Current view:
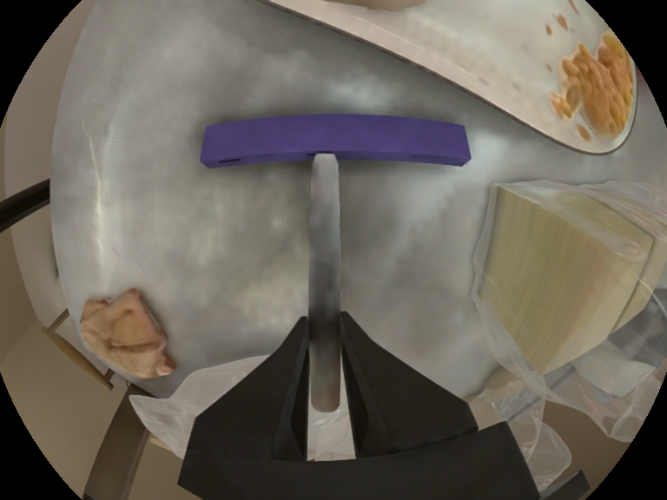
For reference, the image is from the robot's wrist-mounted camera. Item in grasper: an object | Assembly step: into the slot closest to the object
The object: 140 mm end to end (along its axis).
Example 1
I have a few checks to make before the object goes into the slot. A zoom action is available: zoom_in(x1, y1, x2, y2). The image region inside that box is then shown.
zoom_in(250, 130, 390, 270)
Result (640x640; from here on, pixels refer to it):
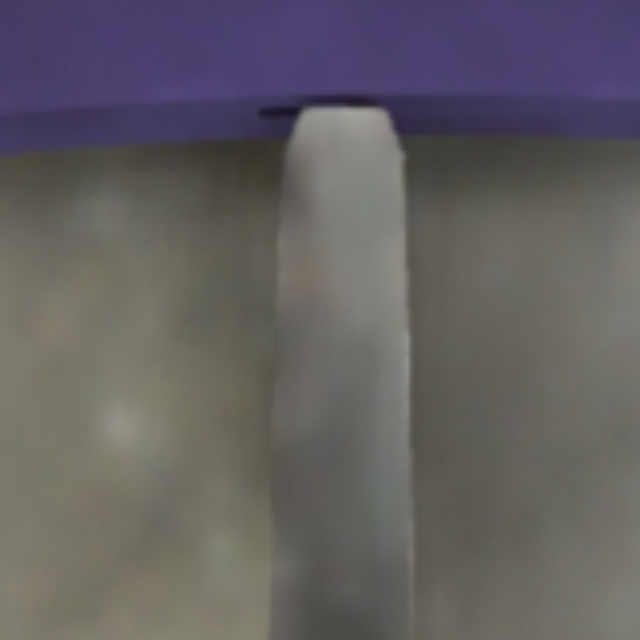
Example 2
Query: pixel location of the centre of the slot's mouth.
[321, 111]
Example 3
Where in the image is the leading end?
[343, 108]
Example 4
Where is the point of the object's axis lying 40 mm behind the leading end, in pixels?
[340, 534]
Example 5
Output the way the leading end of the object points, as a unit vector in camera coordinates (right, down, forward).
[0.01, -0.98, -0.19]
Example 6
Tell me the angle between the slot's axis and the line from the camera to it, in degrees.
64°
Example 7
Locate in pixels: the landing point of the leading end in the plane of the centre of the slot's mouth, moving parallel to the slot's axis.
[343, 95]
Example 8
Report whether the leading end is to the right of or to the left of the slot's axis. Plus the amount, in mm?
right, 2 mm
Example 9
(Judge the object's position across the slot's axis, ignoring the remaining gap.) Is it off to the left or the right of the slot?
right
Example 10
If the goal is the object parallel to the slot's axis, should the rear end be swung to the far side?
no
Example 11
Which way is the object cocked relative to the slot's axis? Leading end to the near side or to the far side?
near side
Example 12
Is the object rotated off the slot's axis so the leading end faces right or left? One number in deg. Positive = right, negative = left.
1
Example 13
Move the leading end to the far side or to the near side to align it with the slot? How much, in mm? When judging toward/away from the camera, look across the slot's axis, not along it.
far side, 3 mm
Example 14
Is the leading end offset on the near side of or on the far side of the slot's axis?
near side
